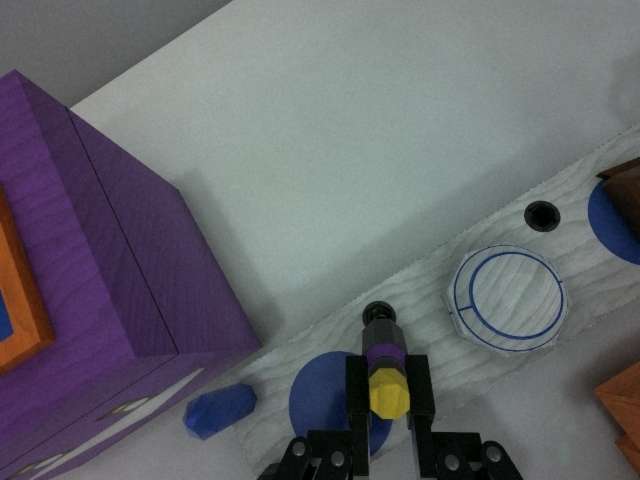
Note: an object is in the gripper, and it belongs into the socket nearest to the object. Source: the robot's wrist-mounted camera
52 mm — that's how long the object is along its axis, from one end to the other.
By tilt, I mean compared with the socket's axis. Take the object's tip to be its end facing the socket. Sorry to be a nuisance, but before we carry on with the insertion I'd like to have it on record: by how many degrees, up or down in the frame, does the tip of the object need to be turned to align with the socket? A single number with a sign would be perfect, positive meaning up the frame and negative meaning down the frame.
-25°
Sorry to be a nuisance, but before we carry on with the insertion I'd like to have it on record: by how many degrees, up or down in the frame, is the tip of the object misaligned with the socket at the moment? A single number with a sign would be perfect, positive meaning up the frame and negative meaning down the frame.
+25°
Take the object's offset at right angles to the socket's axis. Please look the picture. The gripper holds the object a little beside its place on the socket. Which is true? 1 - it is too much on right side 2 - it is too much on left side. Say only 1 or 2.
1
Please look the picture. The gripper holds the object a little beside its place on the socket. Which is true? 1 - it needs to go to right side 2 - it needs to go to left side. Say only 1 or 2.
2
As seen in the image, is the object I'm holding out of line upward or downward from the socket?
downward
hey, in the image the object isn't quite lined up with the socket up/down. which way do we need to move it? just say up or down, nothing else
up
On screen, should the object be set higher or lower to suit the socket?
higher
